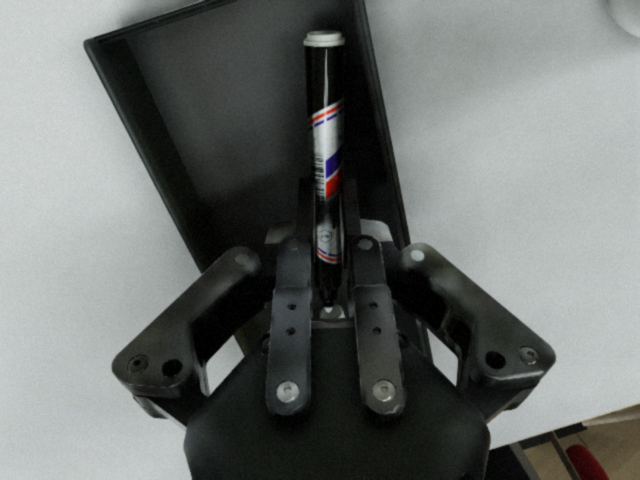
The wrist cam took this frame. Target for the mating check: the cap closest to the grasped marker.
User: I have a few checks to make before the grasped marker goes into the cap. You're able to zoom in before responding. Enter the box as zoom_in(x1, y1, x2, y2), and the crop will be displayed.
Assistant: zoom_in(280, 250, 380, 350)
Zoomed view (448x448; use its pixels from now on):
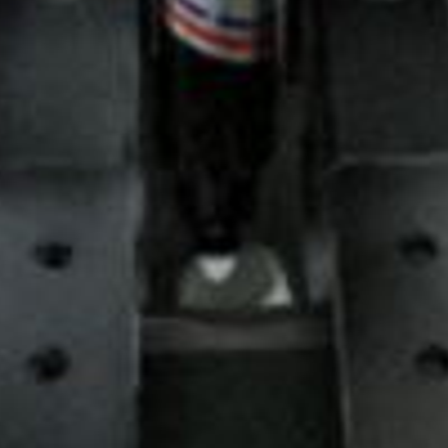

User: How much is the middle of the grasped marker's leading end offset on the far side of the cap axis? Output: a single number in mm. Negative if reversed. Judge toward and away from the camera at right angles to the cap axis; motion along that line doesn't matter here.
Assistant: -5

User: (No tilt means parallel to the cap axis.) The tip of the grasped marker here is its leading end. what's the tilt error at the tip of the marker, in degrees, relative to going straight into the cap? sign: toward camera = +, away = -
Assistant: -3°

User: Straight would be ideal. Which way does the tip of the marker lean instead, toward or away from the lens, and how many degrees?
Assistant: Away from the lens, 3°

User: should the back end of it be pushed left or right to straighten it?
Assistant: left

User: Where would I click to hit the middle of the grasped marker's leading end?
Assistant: (217, 278)

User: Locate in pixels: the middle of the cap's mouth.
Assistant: (227, 277)

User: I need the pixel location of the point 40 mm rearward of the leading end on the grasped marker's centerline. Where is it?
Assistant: (213, 6)

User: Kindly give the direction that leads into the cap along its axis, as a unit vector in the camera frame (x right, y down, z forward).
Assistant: [0.27, 0.81, 0.51]

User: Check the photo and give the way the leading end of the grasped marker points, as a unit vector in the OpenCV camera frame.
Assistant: [0.02, 0.84, 0.54]

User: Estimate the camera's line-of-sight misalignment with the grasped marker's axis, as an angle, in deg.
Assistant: 48 degrees

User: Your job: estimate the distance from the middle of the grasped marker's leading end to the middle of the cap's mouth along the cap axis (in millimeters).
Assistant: 5 mm

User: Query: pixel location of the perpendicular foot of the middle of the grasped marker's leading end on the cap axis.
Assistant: (217, 250)

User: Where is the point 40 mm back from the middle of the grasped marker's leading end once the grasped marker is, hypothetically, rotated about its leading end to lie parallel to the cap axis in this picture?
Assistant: (123, 16)
